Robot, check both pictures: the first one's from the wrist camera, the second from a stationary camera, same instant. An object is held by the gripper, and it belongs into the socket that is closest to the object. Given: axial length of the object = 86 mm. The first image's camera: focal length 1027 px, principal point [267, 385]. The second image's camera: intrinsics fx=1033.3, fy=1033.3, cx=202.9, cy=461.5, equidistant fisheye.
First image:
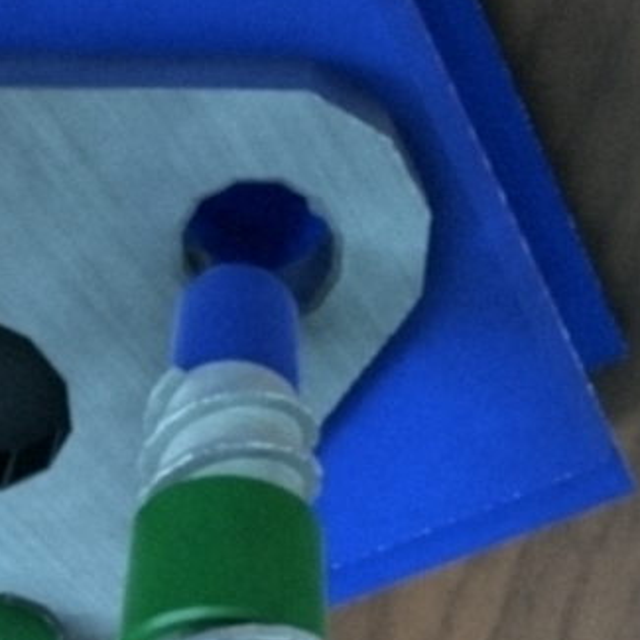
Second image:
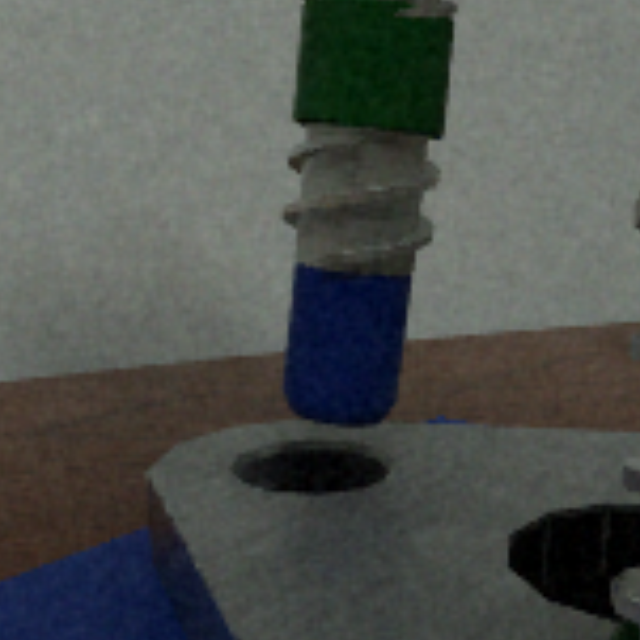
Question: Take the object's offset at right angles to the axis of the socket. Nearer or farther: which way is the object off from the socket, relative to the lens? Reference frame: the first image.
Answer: Farther
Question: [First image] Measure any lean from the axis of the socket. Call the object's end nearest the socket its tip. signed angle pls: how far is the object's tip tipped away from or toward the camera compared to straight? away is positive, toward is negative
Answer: -8°
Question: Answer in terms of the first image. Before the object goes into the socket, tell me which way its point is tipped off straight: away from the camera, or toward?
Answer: Toward
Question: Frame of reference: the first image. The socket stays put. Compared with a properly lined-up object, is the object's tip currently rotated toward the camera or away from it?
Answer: The tip is rotated 8° toward the camera.
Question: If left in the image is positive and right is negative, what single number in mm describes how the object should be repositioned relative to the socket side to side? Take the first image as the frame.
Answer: -2.5 mm
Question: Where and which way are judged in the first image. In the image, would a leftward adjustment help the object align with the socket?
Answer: No
